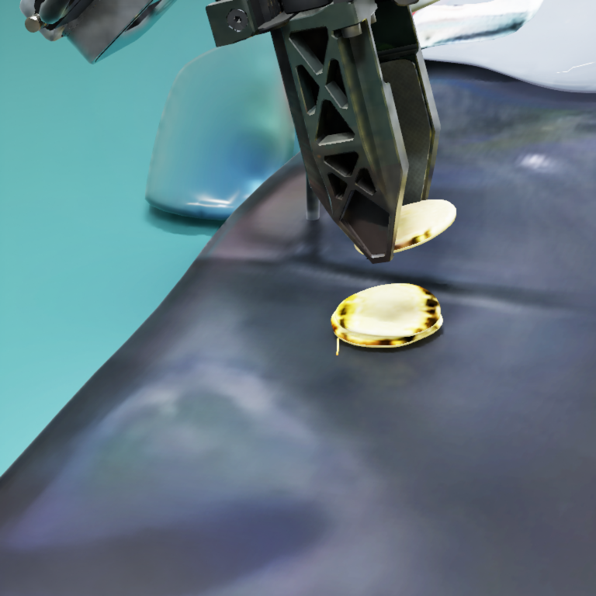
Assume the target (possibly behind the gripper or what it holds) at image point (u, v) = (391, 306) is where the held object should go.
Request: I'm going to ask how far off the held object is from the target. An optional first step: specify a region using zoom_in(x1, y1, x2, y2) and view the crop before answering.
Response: zoom_in(300, 120, 590, 410)
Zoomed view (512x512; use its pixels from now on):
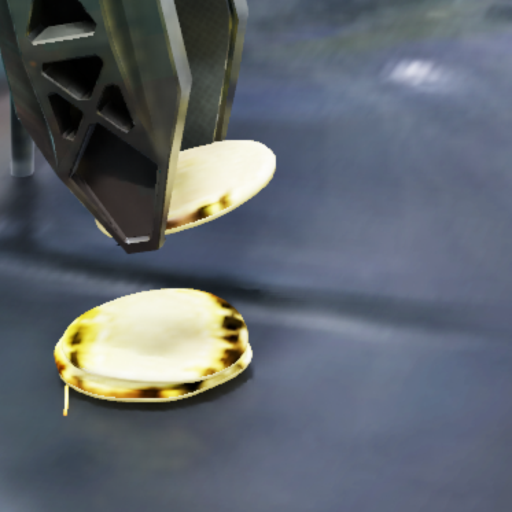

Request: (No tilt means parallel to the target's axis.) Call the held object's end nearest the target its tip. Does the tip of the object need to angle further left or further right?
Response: Further left

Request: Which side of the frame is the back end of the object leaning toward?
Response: Left

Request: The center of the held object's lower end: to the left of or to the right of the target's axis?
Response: right

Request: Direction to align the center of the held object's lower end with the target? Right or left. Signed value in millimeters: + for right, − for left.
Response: -6.0

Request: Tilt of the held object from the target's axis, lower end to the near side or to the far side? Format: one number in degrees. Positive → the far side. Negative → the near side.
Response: -3

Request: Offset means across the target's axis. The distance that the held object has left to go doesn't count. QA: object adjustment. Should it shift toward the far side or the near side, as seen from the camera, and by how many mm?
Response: Far side, 1.3 mm

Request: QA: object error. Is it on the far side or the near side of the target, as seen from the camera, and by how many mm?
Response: Near side, 1.3 mm

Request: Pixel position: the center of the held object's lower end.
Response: (188, 197)

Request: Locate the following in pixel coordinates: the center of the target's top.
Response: (160, 328)

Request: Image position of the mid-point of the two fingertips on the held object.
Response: (180, 217)

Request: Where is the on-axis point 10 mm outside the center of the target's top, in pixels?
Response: (158, 277)

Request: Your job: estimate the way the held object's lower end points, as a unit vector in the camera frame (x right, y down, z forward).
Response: [0.36, 0.86, 0.36]

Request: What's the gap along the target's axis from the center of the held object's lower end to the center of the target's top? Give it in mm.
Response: 25.5 mm

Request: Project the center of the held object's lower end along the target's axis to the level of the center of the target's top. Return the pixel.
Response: (195, 330)
